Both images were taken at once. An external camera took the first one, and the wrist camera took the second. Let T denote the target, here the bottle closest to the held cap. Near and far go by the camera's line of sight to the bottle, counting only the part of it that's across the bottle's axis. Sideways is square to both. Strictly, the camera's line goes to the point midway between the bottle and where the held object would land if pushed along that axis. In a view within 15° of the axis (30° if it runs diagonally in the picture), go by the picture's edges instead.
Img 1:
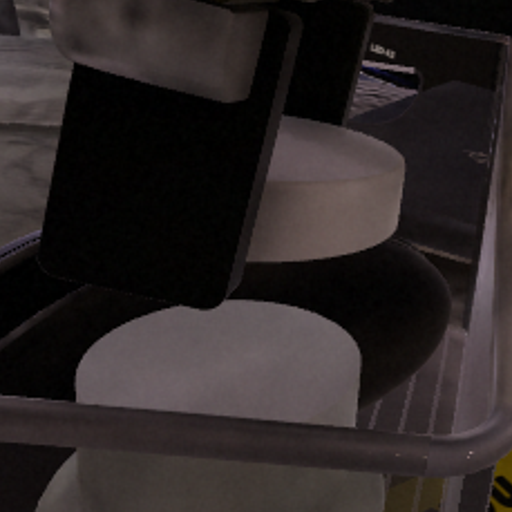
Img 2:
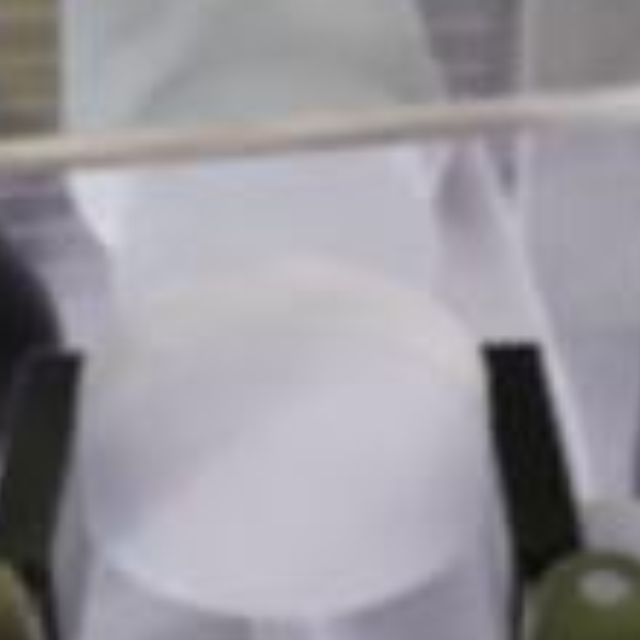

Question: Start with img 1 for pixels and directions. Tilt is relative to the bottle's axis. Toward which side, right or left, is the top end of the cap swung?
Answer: right
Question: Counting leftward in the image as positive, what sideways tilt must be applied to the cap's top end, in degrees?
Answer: 2.1°
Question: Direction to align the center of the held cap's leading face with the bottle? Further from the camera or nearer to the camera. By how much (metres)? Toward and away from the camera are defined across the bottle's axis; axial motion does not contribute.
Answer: nearer, 0.0019 m
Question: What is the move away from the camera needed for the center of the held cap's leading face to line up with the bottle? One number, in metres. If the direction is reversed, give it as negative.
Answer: -0.0019
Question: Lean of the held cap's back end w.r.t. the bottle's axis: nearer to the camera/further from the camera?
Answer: further
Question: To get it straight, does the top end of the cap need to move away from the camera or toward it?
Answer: Toward
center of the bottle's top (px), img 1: (228, 359)
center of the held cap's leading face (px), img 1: (240, 207)
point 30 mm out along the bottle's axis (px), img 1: (239, 182)
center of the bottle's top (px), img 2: (277, 271)
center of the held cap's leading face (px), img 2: (283, 415)
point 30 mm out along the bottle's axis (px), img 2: (305, 443)
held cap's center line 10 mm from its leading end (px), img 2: (285, 479)
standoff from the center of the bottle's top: 0.0252 m
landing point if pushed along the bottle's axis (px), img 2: (261, 273)
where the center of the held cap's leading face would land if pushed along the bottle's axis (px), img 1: (231, 352)
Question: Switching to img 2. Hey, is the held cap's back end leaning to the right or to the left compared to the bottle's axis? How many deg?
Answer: left, 5.0°
